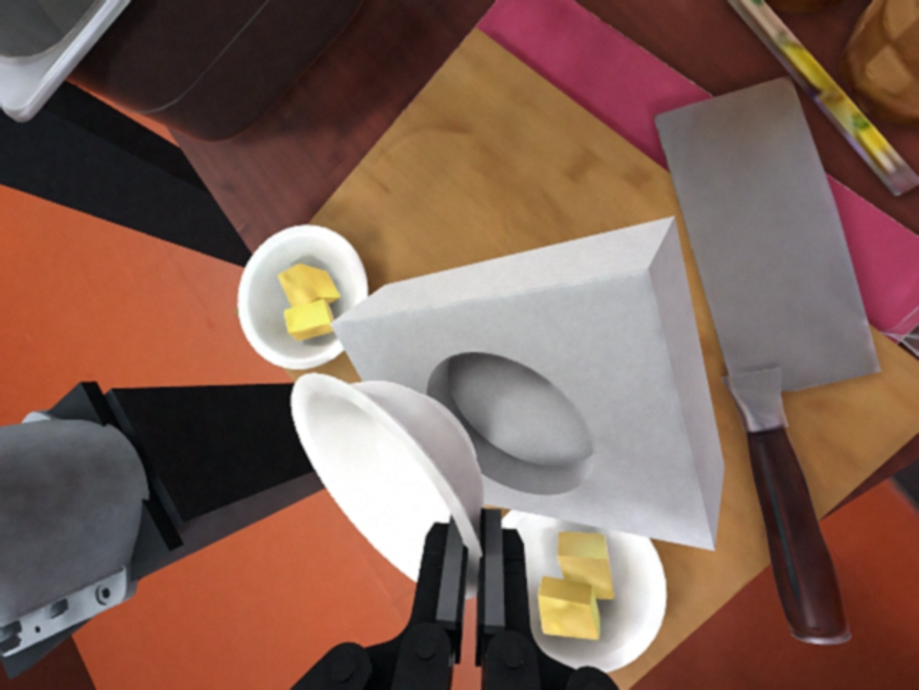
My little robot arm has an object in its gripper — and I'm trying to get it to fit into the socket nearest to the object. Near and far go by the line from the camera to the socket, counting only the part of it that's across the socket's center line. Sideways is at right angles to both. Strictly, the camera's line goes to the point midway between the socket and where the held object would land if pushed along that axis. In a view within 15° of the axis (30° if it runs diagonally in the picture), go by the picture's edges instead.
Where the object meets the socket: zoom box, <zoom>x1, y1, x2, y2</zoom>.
<zoom>260, 220, 650, 610</zoom>
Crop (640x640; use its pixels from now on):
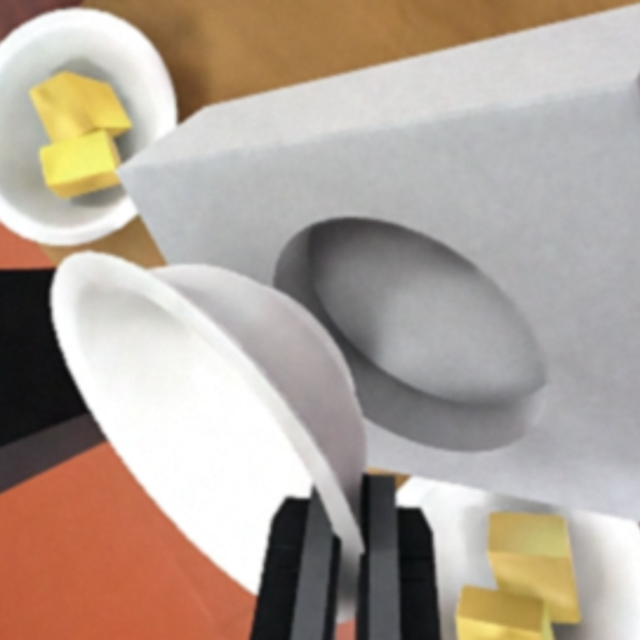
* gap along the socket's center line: 12.3 mm

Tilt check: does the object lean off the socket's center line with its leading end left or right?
right

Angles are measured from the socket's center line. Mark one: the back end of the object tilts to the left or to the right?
left
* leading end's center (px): [289, 354]
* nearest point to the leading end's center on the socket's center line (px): [373, 378]
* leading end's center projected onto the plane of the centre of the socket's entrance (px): [315, 322]
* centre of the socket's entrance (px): [397, 343]

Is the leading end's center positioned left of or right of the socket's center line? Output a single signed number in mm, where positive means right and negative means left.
-19.4

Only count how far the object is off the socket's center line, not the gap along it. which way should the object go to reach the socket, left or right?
right

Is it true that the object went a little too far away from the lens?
Yes

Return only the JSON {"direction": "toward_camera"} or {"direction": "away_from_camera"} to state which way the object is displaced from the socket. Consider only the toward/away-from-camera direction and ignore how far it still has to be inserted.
{"direction": "away_from_camera"}
